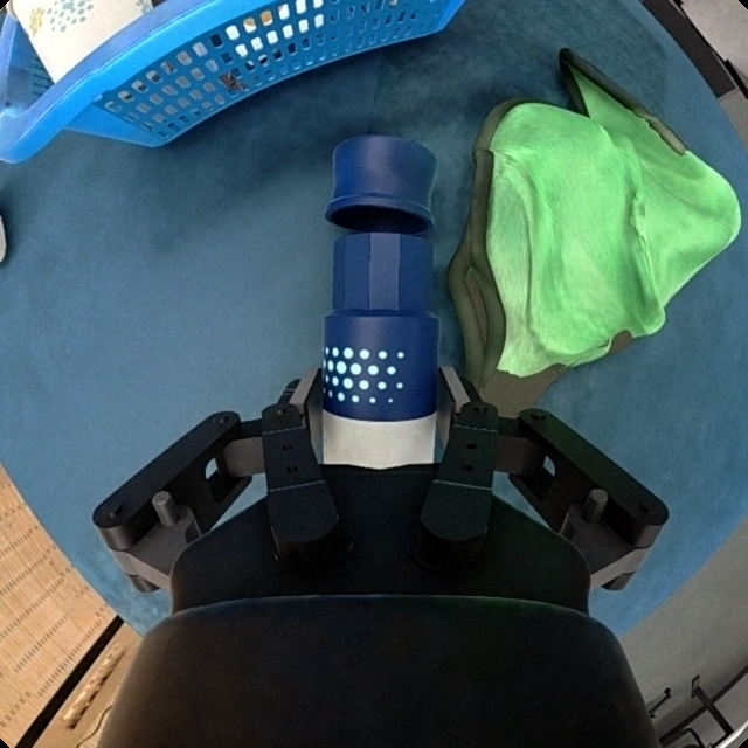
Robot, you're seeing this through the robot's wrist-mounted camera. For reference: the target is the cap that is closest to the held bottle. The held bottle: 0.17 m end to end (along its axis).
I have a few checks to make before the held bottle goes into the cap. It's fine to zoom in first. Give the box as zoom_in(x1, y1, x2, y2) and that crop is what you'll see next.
zoom_in(210, 30, 640, 460)
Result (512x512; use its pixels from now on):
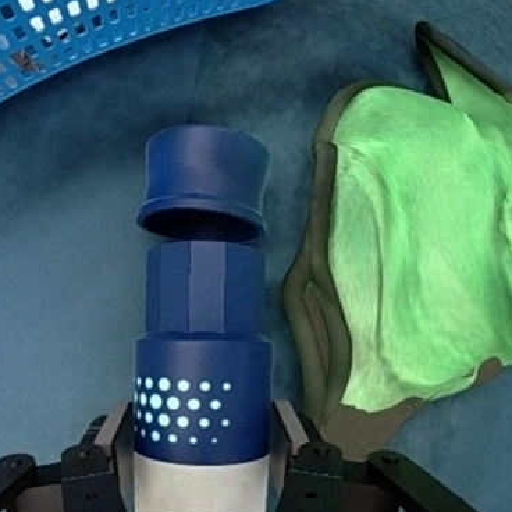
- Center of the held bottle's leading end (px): [205, 254]
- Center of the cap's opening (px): [200, 228]
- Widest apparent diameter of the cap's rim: 118 px
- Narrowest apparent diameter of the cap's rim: 31 px
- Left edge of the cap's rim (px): [142, 224]
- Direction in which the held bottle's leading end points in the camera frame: [0.02, -0.99, -0.15]
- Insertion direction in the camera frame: [0.10, -0.98, -0.14]
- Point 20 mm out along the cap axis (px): [195, 280]
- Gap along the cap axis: 10.8 mm
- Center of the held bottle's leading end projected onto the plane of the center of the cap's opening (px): [208, 225]
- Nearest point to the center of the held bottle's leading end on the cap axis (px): [198, 256]

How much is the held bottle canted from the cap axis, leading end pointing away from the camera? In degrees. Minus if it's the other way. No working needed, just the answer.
0

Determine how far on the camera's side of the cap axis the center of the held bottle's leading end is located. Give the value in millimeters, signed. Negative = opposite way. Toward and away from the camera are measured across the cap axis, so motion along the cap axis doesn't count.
5.3

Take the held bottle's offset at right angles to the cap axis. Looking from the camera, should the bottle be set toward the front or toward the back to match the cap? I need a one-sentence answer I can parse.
It should be set toward the back.

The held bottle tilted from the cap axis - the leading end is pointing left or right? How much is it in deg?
4 deg left

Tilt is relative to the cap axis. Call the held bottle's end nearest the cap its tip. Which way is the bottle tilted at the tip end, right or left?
Left
